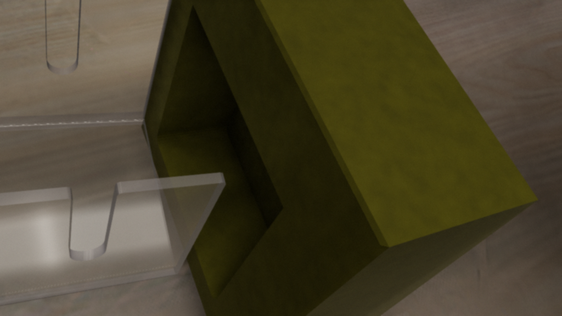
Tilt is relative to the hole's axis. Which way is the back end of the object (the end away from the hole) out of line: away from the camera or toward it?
Away from the camera
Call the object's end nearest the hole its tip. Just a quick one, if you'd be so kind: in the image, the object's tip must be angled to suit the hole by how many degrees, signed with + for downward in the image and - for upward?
-5°
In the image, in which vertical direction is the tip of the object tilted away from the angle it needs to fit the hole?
Down
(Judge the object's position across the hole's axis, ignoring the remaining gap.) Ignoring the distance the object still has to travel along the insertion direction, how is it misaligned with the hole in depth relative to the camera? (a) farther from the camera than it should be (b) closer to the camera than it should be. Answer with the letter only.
a
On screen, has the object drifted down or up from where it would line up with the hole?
Up
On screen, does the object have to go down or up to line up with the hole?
Down
